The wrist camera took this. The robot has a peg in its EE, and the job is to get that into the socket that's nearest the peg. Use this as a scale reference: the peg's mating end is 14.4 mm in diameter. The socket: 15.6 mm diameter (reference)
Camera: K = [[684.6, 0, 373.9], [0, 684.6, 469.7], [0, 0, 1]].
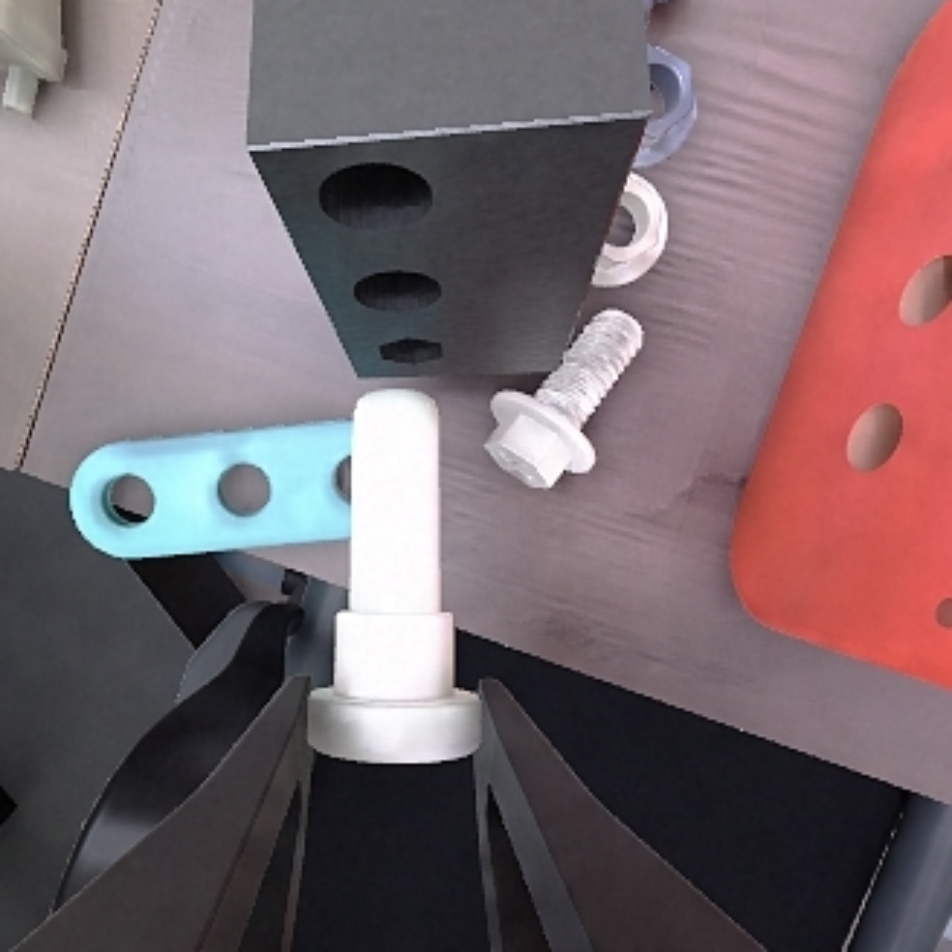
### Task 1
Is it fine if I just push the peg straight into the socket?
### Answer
Yes. It's lined up and straight, so slide it straight in.
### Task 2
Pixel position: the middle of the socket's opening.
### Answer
[397, 292]
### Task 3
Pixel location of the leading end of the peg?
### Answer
[396, 398]
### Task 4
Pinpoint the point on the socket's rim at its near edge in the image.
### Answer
[397, 270]
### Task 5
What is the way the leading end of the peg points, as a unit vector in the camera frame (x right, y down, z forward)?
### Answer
[0.01, -0.98, 0.19]
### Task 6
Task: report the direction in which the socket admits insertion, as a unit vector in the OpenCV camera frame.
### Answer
[0.01, -0.98, 0.21]
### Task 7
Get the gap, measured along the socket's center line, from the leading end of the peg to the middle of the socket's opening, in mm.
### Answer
19.6
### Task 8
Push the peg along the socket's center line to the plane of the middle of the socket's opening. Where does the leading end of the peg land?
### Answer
[396, 291]
